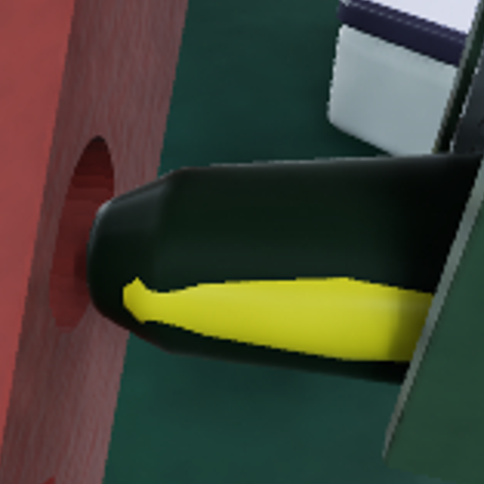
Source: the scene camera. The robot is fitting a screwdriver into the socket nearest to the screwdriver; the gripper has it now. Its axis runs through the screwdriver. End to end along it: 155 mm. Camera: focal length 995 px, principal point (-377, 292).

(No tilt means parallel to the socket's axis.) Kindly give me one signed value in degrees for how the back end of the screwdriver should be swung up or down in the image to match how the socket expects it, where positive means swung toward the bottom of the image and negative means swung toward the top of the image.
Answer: +6°
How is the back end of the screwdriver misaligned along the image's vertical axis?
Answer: Tilted up
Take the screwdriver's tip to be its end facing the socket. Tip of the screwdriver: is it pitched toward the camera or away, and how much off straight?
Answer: Away, 4°
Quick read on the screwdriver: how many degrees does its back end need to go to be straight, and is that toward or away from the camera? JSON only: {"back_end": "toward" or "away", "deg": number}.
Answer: {"back_end": "away", "deg": 4}
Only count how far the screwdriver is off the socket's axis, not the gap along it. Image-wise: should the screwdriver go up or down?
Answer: Up
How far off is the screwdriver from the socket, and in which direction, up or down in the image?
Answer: 2.5 mm down
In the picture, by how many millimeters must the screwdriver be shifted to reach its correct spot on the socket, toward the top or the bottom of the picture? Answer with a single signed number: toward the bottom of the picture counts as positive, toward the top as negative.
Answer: -2.5 mm
